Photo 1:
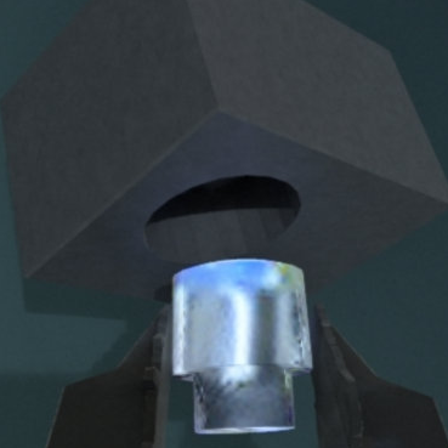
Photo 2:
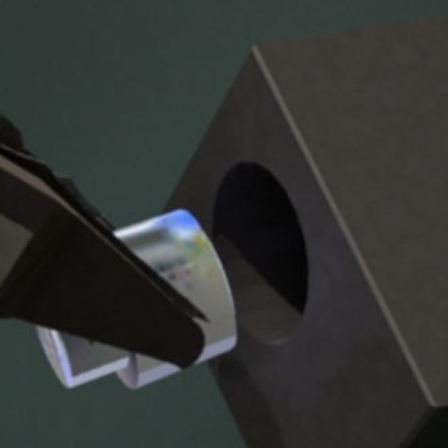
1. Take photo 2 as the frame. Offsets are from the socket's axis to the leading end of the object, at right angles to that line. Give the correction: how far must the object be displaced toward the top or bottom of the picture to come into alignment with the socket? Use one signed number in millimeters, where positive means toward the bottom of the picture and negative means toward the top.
-2.2 mm
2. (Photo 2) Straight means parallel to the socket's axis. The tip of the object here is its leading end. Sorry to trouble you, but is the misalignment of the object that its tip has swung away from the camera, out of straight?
No
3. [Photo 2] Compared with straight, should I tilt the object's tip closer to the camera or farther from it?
Farther from the camera.
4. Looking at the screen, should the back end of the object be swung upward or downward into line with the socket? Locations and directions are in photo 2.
upward
